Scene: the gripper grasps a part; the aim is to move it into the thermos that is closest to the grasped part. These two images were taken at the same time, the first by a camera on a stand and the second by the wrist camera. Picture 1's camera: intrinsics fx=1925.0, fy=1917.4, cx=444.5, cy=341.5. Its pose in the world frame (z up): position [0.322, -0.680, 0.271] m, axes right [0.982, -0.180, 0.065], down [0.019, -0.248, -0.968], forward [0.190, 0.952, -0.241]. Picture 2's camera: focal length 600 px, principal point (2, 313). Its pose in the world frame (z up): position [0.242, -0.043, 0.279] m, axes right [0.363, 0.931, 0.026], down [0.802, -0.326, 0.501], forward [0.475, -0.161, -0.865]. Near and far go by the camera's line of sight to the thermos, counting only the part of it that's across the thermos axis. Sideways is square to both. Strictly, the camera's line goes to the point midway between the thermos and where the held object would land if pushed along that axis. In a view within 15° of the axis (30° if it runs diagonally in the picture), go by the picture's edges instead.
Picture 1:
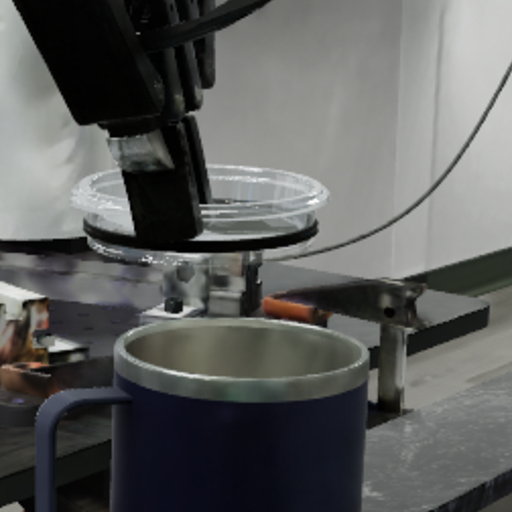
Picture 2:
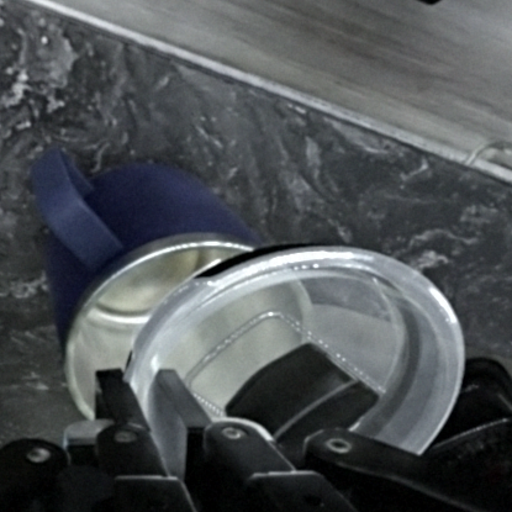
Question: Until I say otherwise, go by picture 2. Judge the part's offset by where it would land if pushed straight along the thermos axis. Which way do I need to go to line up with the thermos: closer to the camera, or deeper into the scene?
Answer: Deeper into the scene.

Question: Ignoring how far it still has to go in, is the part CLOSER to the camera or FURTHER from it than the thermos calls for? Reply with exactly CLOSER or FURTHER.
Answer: CLOSER

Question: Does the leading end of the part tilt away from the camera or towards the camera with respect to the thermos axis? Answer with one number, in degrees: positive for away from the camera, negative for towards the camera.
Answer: 2

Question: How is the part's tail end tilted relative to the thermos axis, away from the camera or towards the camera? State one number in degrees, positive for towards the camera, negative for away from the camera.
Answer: 2

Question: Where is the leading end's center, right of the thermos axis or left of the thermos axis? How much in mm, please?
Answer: right, 17.3 mm

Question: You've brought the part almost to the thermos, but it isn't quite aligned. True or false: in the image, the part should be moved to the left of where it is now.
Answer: True
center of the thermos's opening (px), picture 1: (243, 346)
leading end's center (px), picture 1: (201, 246)
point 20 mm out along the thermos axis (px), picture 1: (245, 291)
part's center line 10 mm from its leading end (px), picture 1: (201, 218)
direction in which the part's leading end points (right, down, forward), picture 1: [-0.03, 0.97, 0.25]
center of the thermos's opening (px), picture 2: (189, 356)
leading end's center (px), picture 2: (258, 365)
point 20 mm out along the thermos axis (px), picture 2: (206, 390)
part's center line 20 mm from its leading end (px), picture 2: (287, 406)
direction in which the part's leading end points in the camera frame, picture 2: [-0.01, -0.47, 0.88]
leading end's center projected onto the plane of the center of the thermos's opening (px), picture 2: (220, 310)
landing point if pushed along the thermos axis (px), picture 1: (198, 335)

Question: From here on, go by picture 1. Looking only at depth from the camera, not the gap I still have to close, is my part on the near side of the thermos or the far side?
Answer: It's on the far side.
